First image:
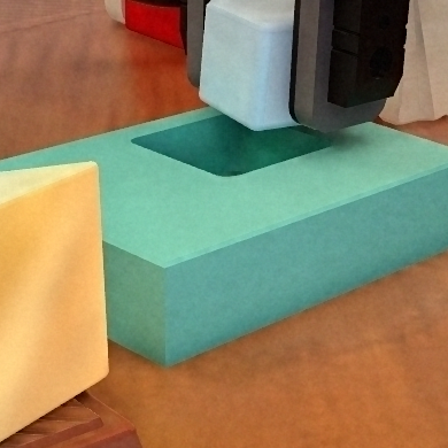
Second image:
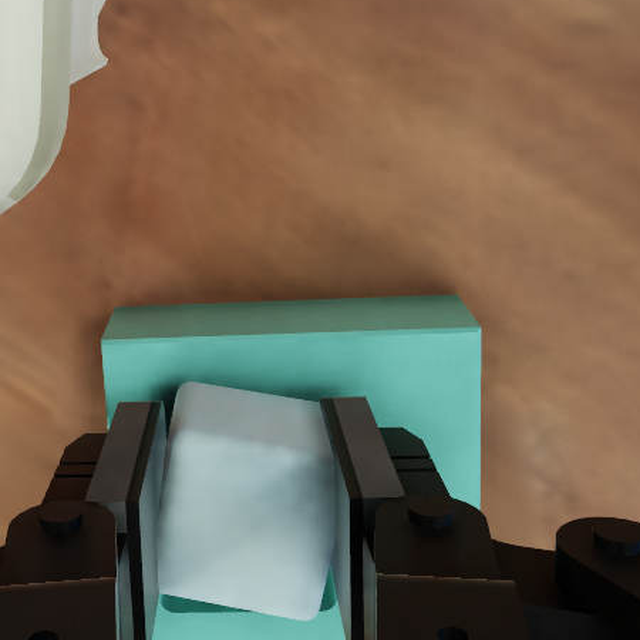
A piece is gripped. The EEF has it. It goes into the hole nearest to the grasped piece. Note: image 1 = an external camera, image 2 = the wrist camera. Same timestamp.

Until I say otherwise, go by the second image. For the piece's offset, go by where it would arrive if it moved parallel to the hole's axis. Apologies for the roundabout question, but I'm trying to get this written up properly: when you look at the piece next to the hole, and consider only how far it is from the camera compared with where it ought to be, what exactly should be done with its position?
Move it farther from the camera
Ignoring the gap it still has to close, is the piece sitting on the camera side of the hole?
Yes
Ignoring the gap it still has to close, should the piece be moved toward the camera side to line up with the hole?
No
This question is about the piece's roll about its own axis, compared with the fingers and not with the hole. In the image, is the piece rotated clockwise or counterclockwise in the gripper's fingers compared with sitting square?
clockwise
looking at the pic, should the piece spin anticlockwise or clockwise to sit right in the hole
anticlockwise
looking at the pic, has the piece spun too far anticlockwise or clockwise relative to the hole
clockwise
